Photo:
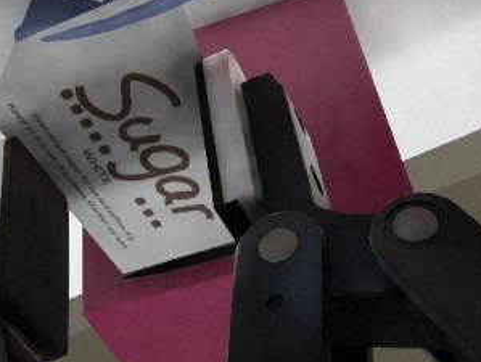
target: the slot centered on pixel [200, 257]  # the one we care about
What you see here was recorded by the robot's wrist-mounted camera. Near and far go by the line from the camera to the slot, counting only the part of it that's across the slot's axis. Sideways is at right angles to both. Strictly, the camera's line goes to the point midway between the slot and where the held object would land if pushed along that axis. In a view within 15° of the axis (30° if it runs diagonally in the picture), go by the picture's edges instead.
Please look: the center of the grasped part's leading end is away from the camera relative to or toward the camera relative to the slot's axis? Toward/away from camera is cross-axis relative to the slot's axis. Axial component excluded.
Toward
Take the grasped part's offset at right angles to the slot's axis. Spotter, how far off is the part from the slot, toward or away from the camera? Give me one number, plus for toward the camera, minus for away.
+6.8 mm
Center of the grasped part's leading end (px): [196, 252]
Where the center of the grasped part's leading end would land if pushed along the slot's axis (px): [213, 280]
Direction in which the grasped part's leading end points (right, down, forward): [0.44, 0.73, 0.53]
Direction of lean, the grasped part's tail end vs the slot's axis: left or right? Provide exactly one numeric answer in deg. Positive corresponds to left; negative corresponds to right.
1
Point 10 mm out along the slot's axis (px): [184, 231]
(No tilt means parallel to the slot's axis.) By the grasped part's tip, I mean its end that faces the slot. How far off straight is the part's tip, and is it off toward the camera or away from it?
4°, toward the camera
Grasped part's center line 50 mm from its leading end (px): [91, 83]
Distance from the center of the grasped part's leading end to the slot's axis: 0.0068 m
